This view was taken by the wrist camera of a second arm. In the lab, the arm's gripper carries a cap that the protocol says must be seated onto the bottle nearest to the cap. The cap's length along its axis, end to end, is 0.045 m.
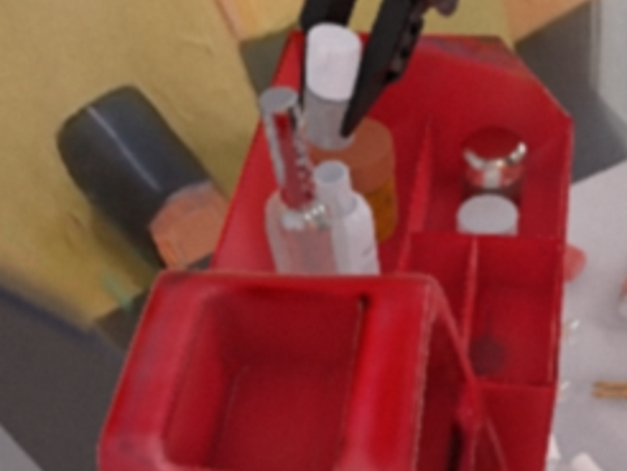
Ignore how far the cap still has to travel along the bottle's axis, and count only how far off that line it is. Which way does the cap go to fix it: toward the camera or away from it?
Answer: Away from the camera, 3.3 mm.
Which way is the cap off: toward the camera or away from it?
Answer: Toward the camera, 3.3 mm.
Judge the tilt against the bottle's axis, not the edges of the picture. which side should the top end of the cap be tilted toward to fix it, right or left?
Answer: left
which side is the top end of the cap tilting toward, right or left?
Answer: right
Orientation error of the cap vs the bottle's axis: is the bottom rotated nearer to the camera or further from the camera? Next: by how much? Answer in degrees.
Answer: Nearer, 2°
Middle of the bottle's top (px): (329, 173)
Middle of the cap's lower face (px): (327, 136)
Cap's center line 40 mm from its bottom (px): (334, 48)
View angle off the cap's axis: 61°
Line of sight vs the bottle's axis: 56°
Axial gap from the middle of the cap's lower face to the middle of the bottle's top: 21.2 mm
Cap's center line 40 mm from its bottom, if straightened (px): (313, 50)
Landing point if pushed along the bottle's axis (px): (334, 176)
